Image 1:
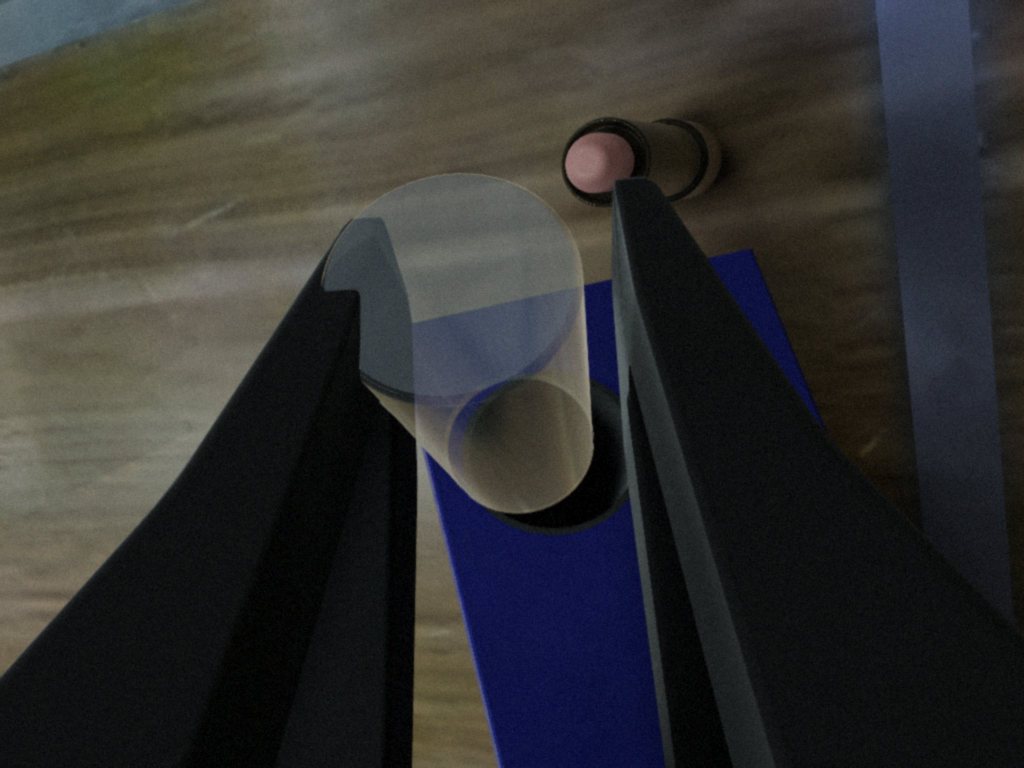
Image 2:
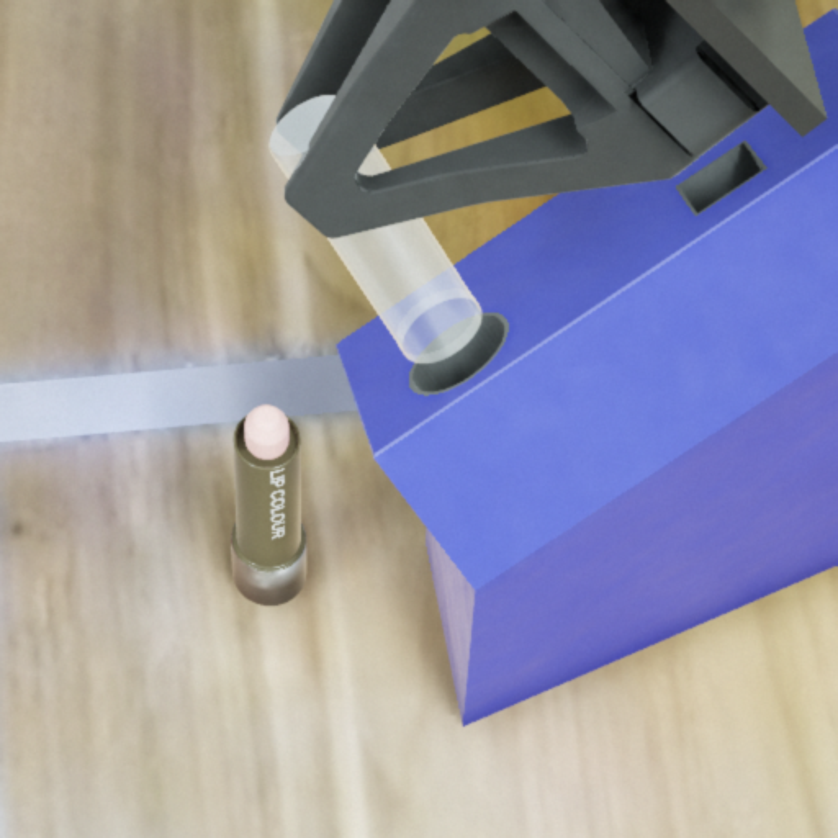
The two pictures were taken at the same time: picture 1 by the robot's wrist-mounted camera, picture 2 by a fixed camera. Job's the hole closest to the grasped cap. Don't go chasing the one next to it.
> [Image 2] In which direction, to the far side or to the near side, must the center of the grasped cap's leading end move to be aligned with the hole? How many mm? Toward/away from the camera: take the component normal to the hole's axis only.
far side, 5.7 mm

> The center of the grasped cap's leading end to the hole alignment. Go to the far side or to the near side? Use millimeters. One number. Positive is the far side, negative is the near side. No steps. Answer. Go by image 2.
5.7

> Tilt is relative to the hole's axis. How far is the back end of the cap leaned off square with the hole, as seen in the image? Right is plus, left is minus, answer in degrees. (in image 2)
3°

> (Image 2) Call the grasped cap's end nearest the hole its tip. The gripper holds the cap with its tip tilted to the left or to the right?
The tip is tilted to the left.

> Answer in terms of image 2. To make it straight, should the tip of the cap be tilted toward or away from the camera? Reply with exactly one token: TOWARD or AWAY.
TOWARD

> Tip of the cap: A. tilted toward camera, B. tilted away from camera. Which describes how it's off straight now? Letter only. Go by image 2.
B
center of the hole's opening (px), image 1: (553, 450)
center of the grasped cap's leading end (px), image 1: (520, 444)
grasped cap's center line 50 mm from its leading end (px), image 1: (474, 320)
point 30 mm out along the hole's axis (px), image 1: (573, 376)
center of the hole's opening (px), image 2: (458, 353)
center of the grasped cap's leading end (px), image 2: (442, 330)
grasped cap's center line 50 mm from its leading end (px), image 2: (328, 157)
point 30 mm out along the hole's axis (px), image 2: (382, 249)
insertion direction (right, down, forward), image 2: [0.54, 0.72, 0.43]
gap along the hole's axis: 9.3 mm
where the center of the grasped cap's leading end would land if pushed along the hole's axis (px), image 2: (465, 362)
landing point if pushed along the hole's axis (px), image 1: (517, 463)

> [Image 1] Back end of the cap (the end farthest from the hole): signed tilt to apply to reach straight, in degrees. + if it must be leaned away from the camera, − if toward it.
7°

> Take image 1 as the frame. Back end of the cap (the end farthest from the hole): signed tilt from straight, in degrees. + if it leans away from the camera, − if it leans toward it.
-7°

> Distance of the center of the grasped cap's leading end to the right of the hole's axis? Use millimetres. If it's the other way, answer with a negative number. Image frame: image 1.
-4.8

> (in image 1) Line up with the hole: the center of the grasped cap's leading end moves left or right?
right
